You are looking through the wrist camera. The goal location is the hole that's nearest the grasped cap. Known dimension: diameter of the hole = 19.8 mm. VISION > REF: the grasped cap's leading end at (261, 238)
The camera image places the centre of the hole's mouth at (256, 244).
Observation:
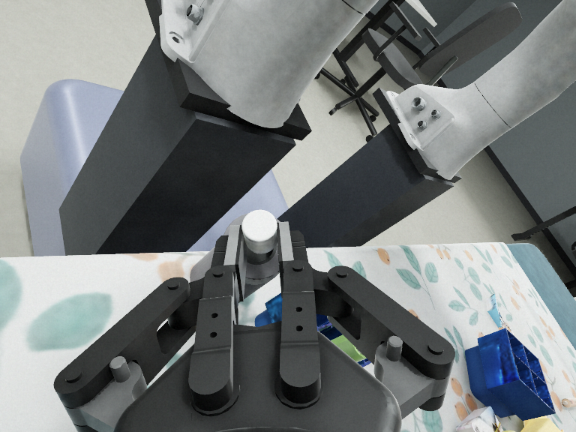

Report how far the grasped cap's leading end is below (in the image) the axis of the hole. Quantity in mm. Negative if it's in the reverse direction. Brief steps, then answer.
Leading end at (261, 238), hole at (256, 244)
Gap along the axis ≈ 11.4 mm
Pushed straight in, it lands at (259, 243)
Its miss has a component of 1.0 px up in the image
Scale that way ≈ 1.69 px/mm
Offset = 1.0 / 1.69 = 0.6 mm
Answer: -0.6
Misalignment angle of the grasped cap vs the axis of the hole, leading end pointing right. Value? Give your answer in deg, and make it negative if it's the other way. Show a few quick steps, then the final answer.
Leading end at (261, 238)
10 mm back along its center line: (260, 231)
If it were straight, that would be at (263, 233)
The difference has a component of 2.7 px left
At about 1.91 px/mm, that's 2.7 / 1.91 = 1.4 mm
Its tail end leans asin(1.4 / 10) = 8° that way, so its leading end points right
Answer: +8
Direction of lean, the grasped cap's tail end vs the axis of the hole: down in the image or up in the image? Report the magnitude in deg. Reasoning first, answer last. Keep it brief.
Leading end at (261, 238)
10 mm back along its center line: (260, 231)
If it were straight, that would be at (263, 233)
The difference has a component of 2.4 px up in the image
At about 1.84 px/mm, that's 2.4 / 1.84 = 1.3 mm
Its tail end leans asin(1.3 / 10) = 7° that way, so its leading end points down in the image
Answer: up, 7°
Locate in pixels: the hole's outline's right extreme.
(274, 245)
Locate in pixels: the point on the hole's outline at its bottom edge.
(256, 261)
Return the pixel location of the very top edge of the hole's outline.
(257, 228)
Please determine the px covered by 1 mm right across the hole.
1.7
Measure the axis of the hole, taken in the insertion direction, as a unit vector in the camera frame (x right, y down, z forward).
[-0.14, 0.31, 0.94]
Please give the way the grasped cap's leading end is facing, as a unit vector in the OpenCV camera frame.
[0.00, 0.44, 0.90]
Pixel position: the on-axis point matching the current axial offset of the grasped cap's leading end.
(258, 239)
